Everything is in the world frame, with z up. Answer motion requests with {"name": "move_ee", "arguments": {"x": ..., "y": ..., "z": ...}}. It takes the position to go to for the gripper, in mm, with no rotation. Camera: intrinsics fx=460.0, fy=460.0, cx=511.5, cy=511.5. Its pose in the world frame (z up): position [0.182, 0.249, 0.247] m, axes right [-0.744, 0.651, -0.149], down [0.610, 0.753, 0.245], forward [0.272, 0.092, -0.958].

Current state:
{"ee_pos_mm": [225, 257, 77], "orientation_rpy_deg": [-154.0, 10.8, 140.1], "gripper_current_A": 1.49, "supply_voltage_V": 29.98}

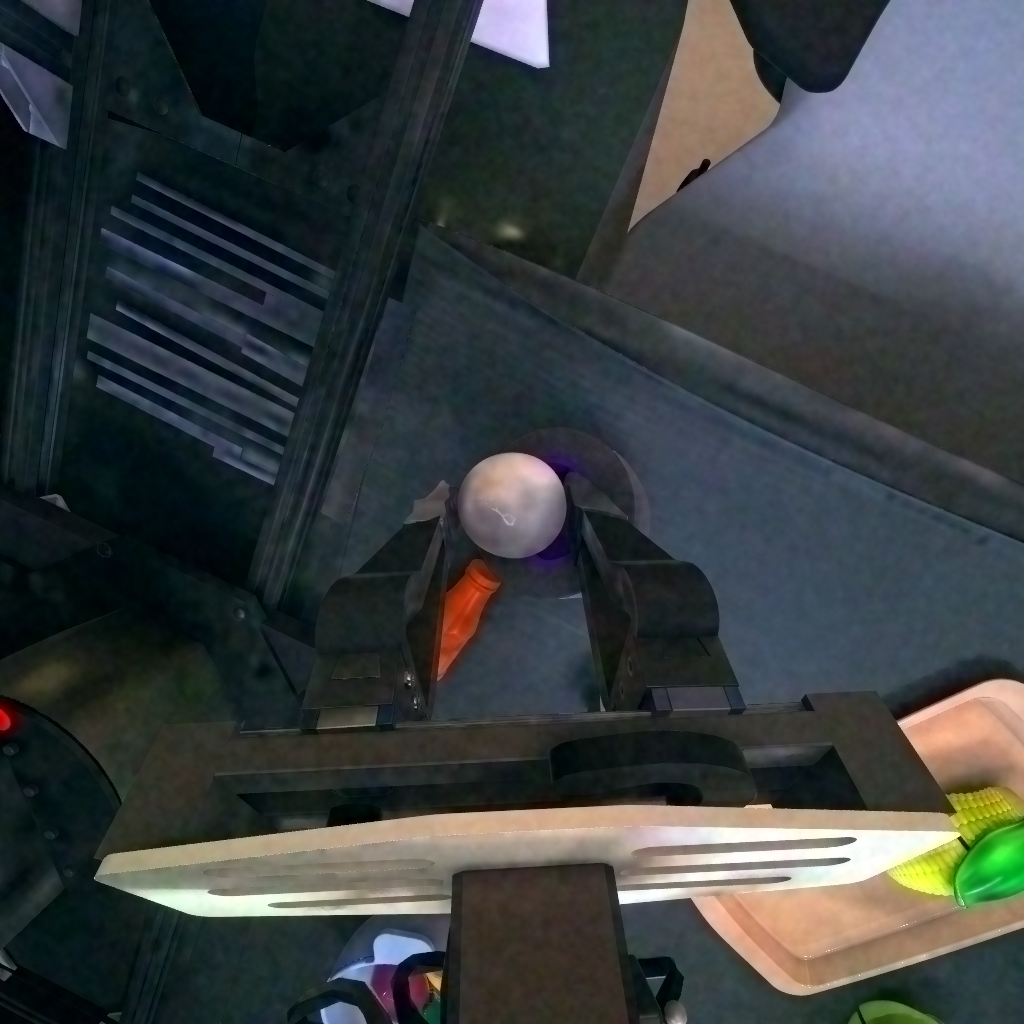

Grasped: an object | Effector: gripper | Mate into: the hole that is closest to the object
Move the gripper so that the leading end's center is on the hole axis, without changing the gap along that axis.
{"name": "move_ee", "arguments": {"x": 221, "y": 259, "z": 78}}
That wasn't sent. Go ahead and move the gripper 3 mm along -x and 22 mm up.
{"name": "move_ee", "arguments": {"x": 222, "y": 257, "z": 99}}
